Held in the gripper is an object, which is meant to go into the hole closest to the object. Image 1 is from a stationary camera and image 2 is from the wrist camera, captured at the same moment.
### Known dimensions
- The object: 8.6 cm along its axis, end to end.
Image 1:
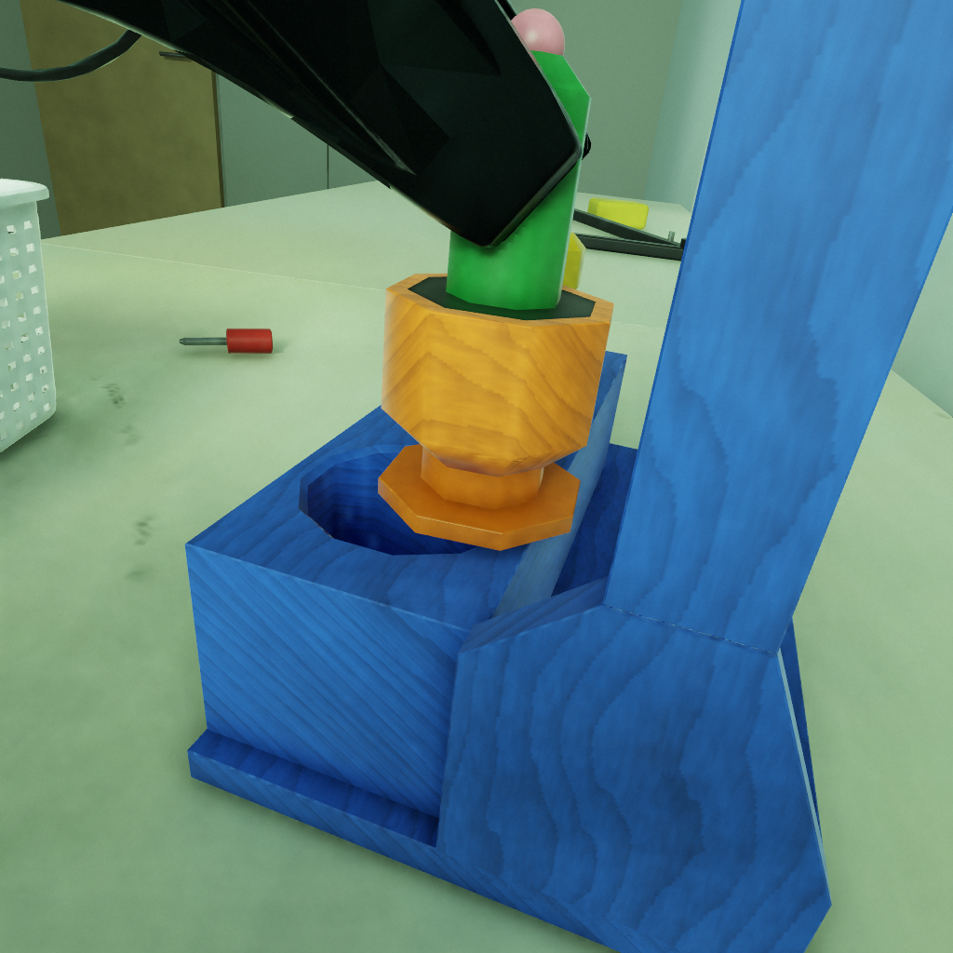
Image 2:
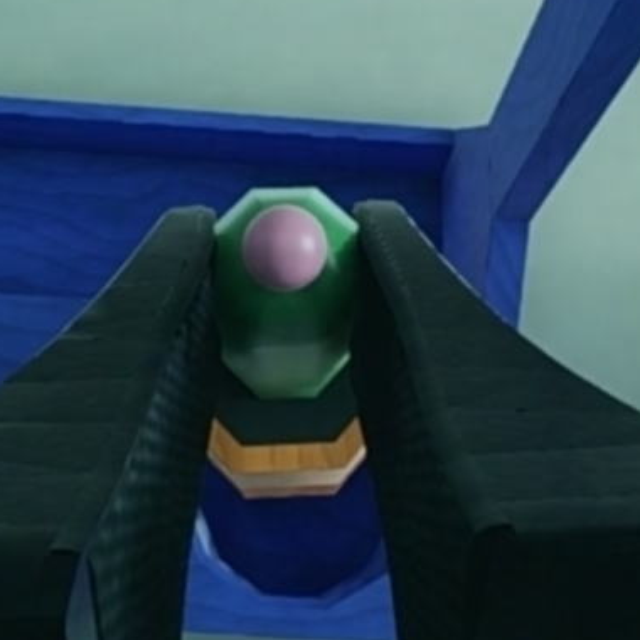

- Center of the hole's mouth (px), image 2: (301, 462)
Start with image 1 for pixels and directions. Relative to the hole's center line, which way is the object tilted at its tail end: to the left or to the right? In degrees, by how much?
0 degrees
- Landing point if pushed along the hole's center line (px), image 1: (480, 499)
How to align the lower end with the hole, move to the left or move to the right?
Left
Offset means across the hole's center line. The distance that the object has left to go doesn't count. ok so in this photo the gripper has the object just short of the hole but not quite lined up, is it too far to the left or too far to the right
too far to the right
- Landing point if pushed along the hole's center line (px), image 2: (288, 384)
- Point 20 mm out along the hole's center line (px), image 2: (303, 448)
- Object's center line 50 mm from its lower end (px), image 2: (286, 316)
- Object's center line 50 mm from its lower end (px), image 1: (509, 250)
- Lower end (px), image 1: (480, 494)
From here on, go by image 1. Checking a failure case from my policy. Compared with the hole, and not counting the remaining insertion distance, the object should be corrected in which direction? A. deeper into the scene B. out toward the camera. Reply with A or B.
A
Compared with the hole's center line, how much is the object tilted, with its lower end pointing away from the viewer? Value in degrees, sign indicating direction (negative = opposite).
-1
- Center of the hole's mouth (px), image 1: (413, 491)
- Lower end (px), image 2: (288, 383)
